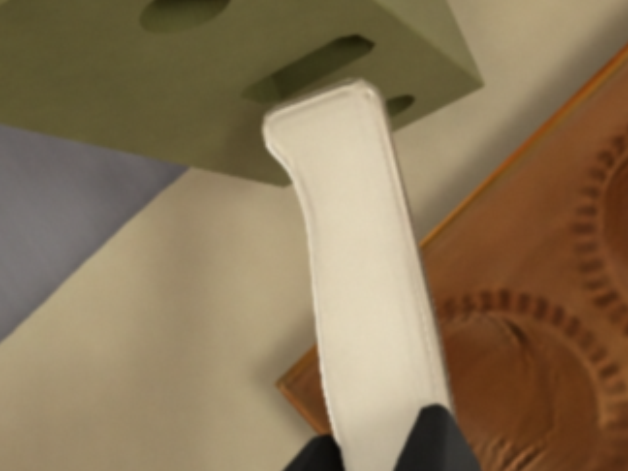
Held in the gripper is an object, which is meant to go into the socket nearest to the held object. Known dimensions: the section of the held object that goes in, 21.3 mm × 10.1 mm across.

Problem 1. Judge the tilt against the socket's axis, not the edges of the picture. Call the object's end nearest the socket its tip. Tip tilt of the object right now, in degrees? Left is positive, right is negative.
-10°

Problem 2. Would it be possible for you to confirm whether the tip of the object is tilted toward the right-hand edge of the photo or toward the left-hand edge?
It is tilted toward the right-hand edge.

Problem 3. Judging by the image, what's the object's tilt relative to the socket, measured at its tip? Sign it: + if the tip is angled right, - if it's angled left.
10°

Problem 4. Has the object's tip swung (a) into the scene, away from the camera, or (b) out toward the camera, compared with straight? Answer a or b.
a
